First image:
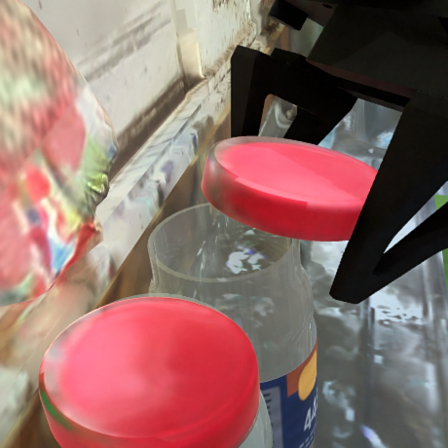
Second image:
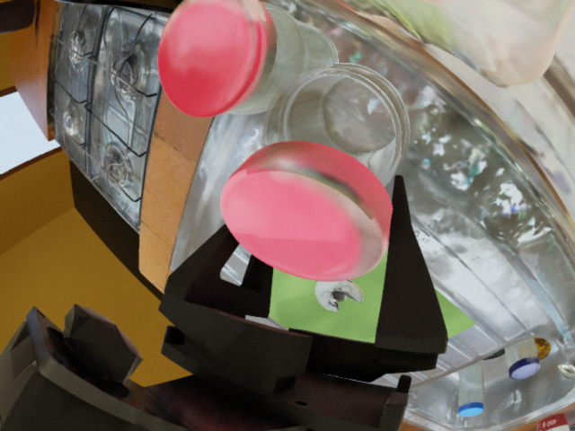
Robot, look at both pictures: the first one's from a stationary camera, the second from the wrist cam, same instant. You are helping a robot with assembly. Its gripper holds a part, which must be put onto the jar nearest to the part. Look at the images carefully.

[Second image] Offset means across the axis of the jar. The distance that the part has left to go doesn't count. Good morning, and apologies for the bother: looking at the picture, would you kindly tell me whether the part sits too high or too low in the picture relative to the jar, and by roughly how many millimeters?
Too low, by 27.7 mm
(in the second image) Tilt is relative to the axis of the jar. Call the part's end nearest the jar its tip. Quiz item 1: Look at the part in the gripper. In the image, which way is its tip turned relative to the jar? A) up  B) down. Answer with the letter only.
A
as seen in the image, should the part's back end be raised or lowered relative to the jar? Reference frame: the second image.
it should be raised.
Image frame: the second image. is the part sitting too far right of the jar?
no
